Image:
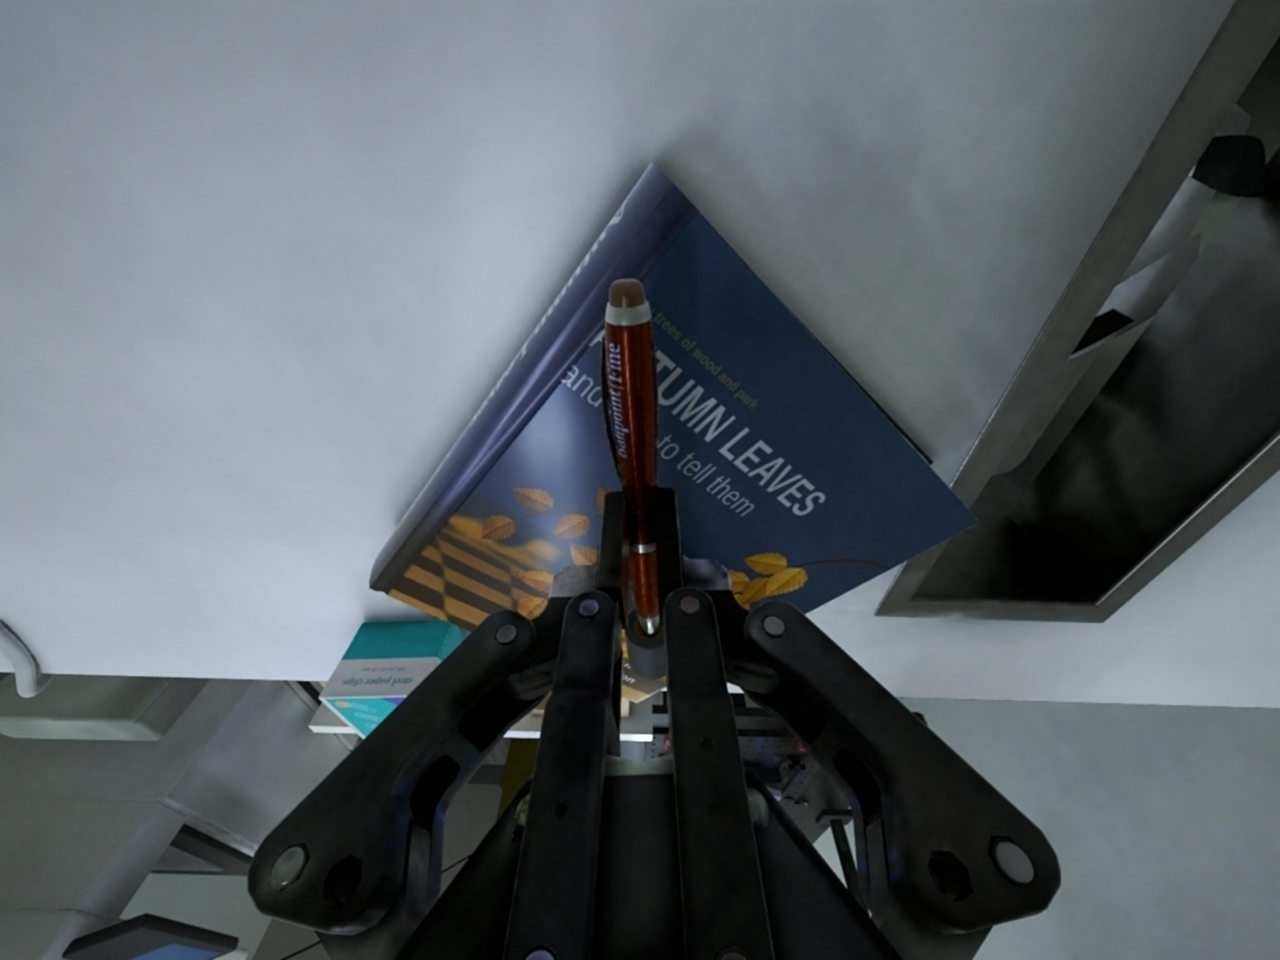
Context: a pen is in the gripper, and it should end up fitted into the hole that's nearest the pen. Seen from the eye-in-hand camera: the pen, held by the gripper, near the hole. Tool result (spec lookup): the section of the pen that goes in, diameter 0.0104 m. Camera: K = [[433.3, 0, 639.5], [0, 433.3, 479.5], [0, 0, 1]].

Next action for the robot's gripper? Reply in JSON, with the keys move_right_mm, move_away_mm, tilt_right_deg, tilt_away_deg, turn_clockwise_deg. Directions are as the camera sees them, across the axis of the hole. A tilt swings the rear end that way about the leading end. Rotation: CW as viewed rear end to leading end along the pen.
{"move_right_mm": -0.1, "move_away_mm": 4.1, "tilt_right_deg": 0, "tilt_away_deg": 0, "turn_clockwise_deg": 0}
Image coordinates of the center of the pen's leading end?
x=650, y=630
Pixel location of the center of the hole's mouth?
x=649, y=625
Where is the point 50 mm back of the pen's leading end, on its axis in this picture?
x=643, y=546
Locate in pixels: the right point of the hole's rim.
x=663, y=624
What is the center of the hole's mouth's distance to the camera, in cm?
19.5 cm
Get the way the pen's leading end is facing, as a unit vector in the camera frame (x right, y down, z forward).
[0.06, 0.79, 0.61]
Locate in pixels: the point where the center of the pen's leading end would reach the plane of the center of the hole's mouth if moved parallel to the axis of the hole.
x=650, y=634
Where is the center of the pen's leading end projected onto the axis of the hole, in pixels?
x=649, y=621
